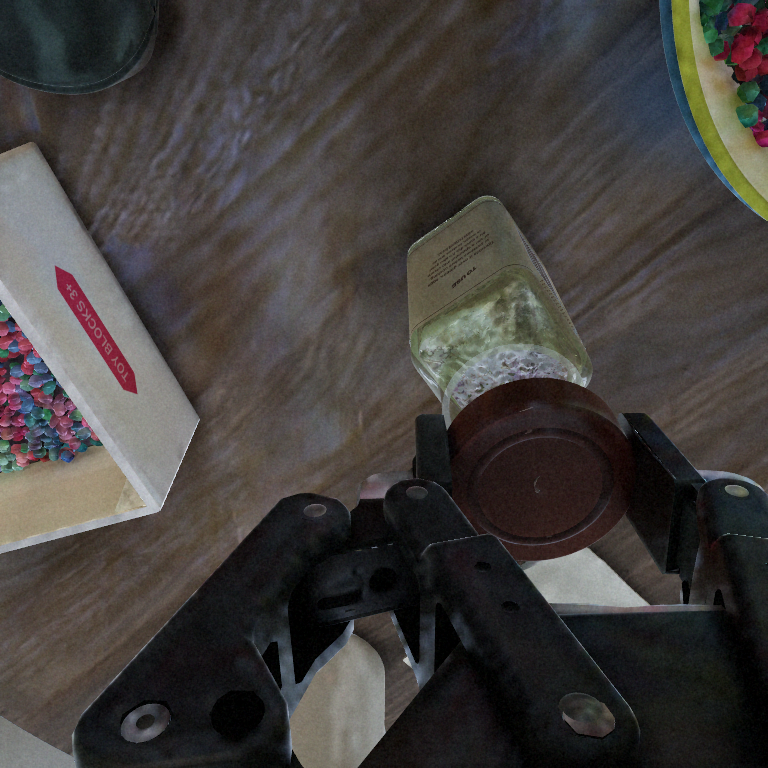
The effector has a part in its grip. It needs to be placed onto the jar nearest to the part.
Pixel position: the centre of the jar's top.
[513, 406]

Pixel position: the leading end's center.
[530, 457]

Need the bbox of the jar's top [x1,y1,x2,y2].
[442, 343, 585, 461]

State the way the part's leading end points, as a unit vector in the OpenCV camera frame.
[0.01, -0.49, 0.87]

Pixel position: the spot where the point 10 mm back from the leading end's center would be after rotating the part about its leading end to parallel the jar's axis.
[537, 484]

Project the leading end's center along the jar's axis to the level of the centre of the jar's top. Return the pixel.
[517, 411]

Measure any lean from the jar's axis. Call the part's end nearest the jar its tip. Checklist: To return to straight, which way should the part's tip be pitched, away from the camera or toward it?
The tip should be pitched 2° toward the camera.

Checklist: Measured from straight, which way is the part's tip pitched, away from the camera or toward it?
The tip is pitched 2° away from the camera.

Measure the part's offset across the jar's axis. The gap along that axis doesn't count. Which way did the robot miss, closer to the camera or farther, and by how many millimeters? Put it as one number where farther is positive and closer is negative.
+1.9 mm

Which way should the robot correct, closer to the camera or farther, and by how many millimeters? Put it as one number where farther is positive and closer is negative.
-1.9 mm
